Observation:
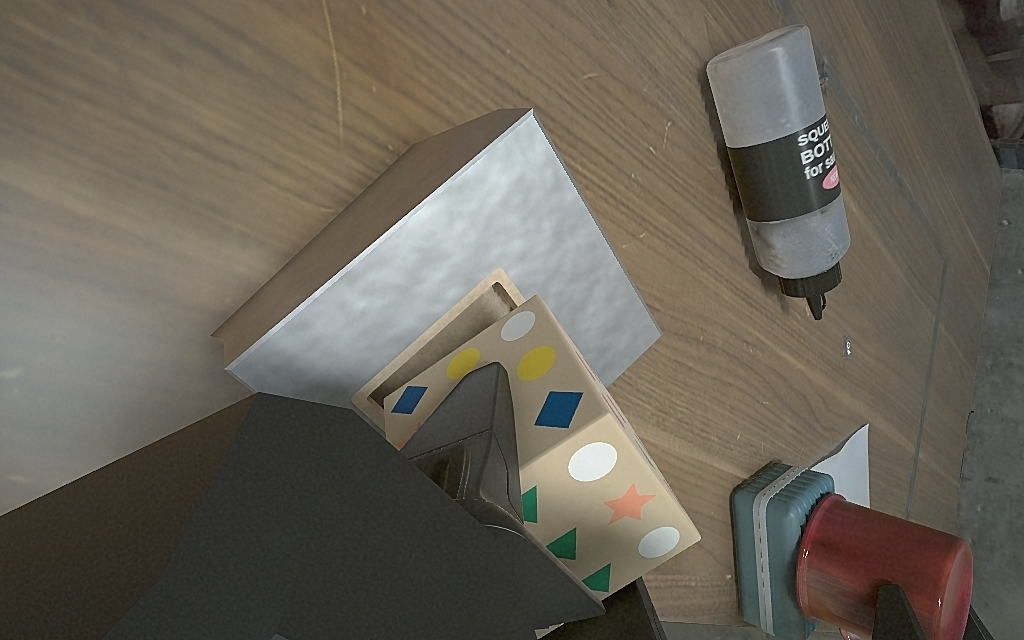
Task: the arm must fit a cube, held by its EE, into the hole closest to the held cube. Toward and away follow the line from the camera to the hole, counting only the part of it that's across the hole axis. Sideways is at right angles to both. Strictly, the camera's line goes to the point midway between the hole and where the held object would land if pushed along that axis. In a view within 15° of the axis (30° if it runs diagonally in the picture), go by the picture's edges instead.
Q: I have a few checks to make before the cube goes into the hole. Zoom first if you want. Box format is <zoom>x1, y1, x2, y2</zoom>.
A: <zoom>290, 170, 760, 640</zoom>
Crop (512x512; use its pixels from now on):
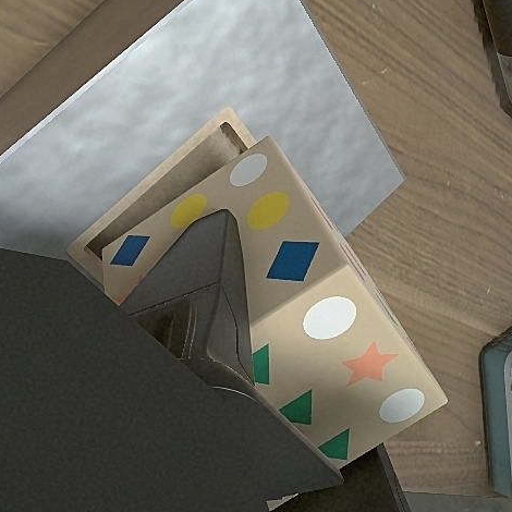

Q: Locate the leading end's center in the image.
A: (237, 253)

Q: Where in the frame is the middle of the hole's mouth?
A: (208, 242)

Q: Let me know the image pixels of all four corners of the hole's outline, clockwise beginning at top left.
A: (81, 249), (226, 119), (313, 236), (192, 351)

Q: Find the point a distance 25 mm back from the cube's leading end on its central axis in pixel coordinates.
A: (259, 311)

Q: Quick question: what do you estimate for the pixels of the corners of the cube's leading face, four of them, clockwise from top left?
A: (99, 248), (269, 132), (358, 257), (211, 352)

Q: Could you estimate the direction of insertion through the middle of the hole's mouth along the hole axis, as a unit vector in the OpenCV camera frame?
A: [-0.44, -0.31, 0.85]

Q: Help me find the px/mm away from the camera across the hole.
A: 2.5

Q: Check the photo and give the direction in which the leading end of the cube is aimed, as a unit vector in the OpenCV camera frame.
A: [-0.23, -0.48, 0.84]

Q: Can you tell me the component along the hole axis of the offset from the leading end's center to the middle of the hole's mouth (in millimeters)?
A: 21

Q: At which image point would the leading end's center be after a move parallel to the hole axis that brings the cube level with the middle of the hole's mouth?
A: (209, 225)

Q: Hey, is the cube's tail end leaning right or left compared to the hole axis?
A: left

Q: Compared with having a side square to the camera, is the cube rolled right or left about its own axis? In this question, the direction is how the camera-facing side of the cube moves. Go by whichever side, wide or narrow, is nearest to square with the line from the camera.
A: left

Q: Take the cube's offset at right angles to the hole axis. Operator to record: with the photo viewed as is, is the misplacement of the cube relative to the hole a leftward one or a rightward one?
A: Rightward

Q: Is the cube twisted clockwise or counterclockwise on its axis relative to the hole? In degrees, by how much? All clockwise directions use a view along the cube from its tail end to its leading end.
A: 0 deg

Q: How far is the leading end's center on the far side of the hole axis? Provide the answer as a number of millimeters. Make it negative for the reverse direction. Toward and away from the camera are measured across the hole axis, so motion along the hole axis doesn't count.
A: -4

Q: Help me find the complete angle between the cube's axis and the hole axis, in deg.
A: 15
